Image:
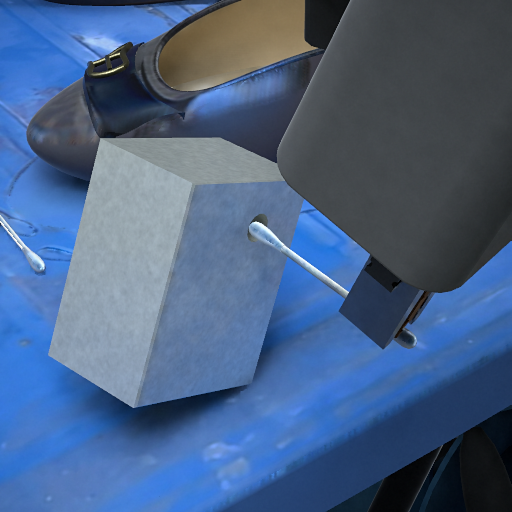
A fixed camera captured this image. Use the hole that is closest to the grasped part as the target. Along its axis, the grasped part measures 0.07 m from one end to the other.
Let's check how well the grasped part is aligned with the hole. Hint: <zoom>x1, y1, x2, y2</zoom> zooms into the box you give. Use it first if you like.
<zoom>210, 140, 370, 300</zoom>
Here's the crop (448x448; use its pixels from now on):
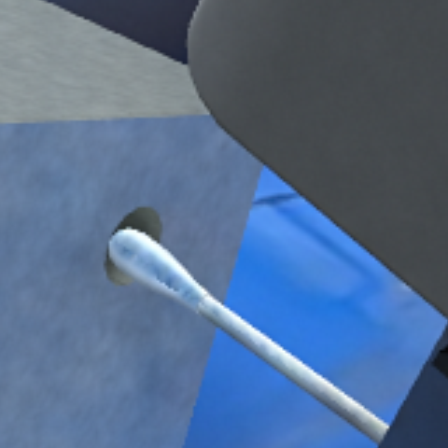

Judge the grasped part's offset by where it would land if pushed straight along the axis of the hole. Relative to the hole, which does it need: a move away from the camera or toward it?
away

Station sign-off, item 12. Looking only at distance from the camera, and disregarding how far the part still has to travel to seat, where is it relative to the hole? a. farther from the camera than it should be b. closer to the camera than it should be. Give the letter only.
b

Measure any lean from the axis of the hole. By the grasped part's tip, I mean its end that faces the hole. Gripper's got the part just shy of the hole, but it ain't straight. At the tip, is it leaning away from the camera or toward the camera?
Away

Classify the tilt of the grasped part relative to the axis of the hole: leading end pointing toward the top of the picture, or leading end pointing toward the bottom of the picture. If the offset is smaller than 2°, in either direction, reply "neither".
up

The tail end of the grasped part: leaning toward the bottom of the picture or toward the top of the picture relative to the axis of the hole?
down
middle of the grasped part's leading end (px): (116, 240)
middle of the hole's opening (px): (133, 246)
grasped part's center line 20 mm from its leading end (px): (235, 327)
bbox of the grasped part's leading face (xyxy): [101, 223, 131, 257]
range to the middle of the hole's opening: 45.3 cm
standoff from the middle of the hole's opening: 4.1 mm
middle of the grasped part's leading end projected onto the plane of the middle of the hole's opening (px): (87, 226)
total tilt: 11°
